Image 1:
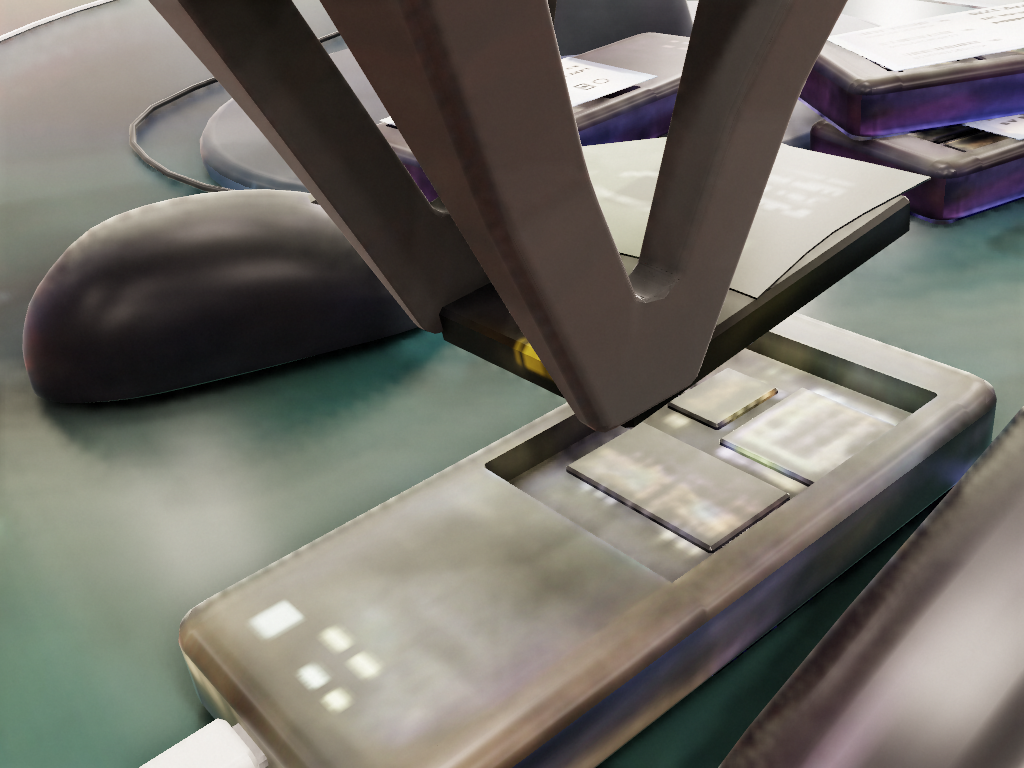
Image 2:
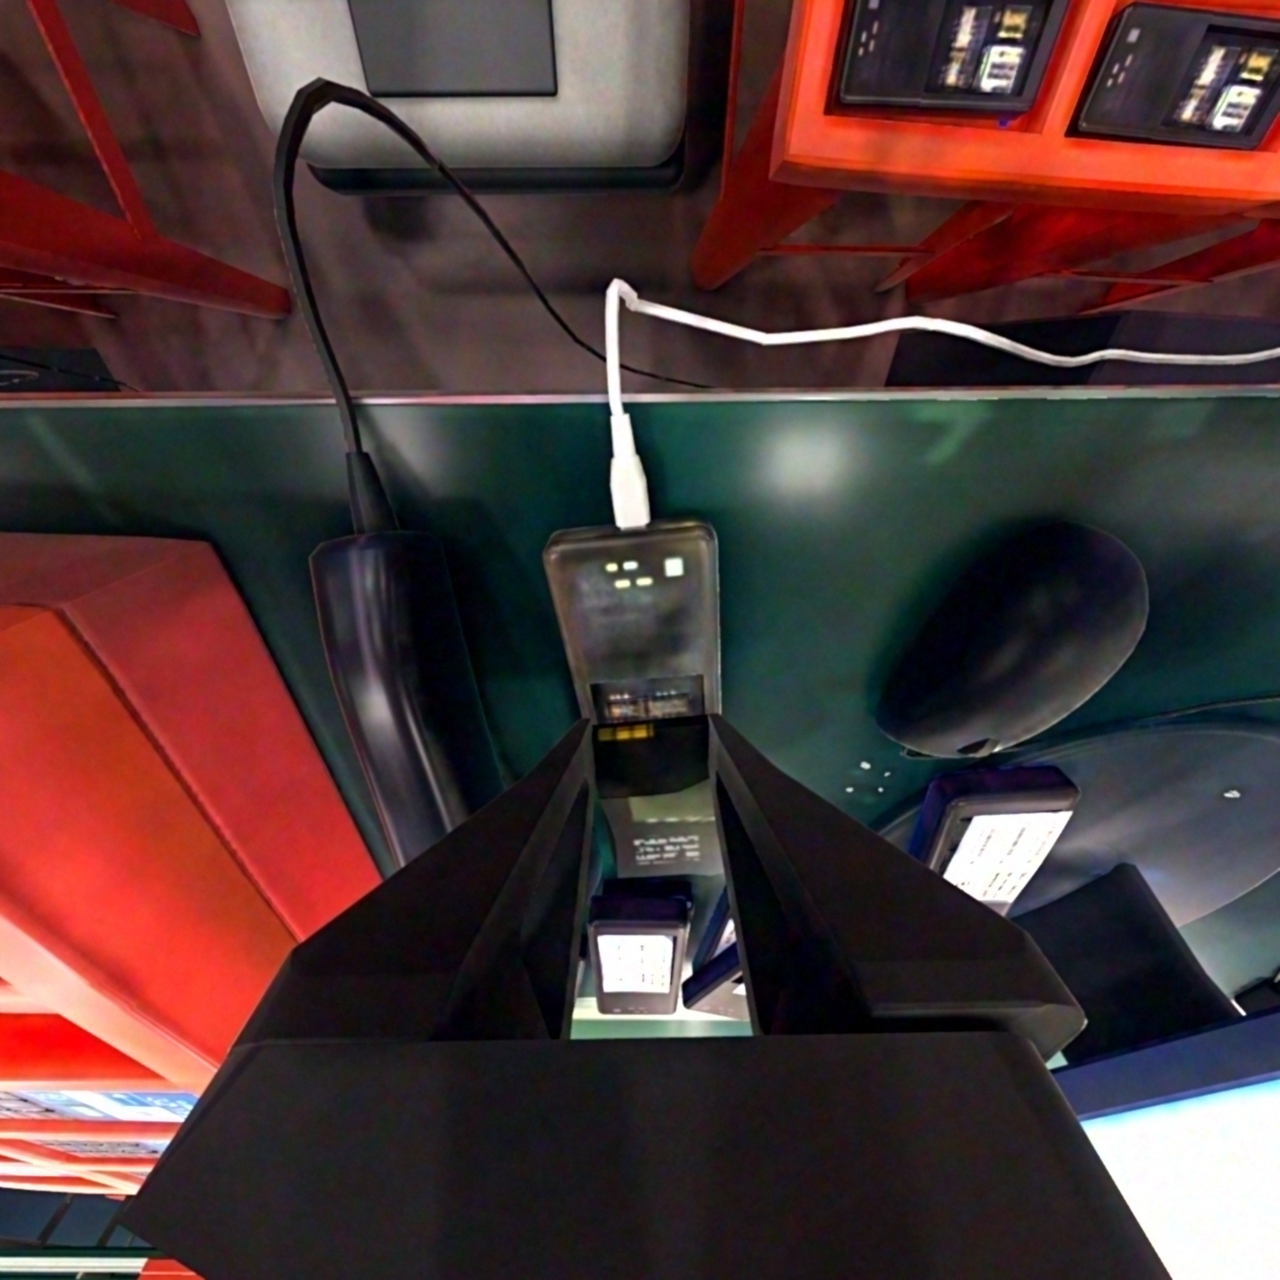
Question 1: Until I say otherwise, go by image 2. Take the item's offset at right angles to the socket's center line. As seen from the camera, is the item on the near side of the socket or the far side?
near
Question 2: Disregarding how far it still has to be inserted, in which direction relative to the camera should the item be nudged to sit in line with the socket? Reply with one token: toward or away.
away
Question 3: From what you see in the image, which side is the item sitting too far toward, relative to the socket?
The right
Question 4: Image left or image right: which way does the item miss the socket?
Image right
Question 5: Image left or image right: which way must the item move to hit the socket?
Image left
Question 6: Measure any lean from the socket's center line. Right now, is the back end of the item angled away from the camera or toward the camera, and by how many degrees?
Toward the camera, 5 degrees
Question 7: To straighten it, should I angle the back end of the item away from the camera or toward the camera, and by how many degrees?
Away from the camera, 5 degrees
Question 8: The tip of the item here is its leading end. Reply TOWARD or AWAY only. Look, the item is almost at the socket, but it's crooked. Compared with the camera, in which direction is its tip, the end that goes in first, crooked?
AWAY
